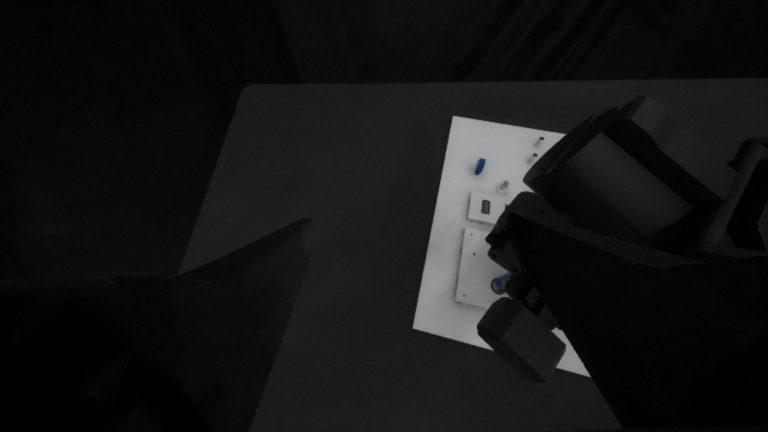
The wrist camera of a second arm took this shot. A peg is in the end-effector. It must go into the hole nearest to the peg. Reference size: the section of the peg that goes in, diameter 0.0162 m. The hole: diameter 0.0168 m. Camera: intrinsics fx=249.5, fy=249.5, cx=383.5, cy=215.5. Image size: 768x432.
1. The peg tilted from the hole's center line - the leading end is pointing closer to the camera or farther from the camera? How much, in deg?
Hard to tell from this view: probably between 10.0° closer and 38.0° farther. A closer look or another angle would help.
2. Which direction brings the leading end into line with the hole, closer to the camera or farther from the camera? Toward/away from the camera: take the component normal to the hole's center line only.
Closer
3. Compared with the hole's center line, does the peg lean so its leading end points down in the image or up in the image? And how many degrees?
Unclear from this view: somewhere between 23.0° up and 25.0° down. A closer look or another angle would help.
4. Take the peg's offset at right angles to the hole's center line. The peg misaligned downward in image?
No
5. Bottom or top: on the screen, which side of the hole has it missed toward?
top
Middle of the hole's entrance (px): (498,286)
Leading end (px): (501,282)
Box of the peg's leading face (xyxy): [495, 276, 507, 288]
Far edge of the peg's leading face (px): (506,280)
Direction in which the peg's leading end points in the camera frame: [0.04, 0.41, 0.91]
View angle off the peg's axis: 24.0°
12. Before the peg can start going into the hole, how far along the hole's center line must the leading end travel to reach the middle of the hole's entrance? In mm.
Unclear from this far: roughly 0 to 13 mm. A closer look would settle it.
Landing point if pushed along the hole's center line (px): (499,283)
